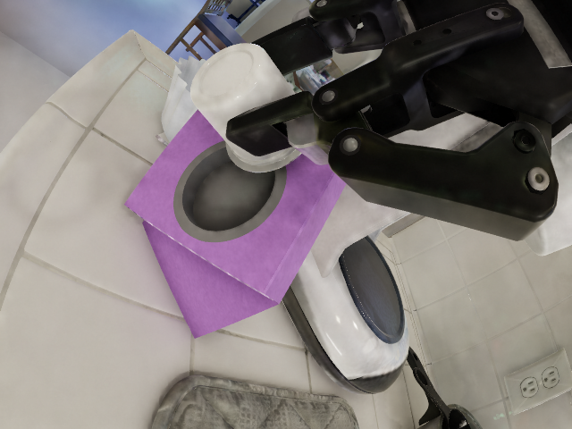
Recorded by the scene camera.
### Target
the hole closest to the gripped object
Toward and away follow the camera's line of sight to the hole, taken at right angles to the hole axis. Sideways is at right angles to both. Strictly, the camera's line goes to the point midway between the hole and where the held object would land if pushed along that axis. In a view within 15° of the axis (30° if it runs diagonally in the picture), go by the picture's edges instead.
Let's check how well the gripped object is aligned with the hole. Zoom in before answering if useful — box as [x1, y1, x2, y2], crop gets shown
[90, 0, 410, 320]
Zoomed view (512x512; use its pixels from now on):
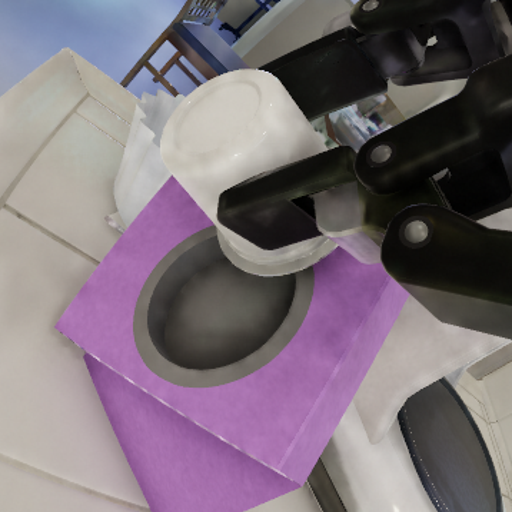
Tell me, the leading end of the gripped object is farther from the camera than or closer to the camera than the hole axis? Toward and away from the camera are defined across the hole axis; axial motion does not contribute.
farther
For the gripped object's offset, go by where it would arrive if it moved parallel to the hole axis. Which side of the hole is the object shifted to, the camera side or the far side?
The far side, 13.3 mm.
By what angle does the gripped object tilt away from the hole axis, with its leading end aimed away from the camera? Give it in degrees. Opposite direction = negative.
5
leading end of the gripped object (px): (286, 206)
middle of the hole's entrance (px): (217, 295)
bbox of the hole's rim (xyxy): [147, 231, 295, 369]
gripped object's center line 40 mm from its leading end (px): (224, 126)
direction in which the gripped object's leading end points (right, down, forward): [0.35, 0.29, 0.89]
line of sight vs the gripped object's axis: 41 deg
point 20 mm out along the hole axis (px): (188, 256)
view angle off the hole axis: 42 deg
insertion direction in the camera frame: [0.24, 0.45, 0.86]
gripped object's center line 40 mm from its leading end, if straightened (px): (243, 105)
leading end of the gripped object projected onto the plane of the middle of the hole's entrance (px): (291, 218)
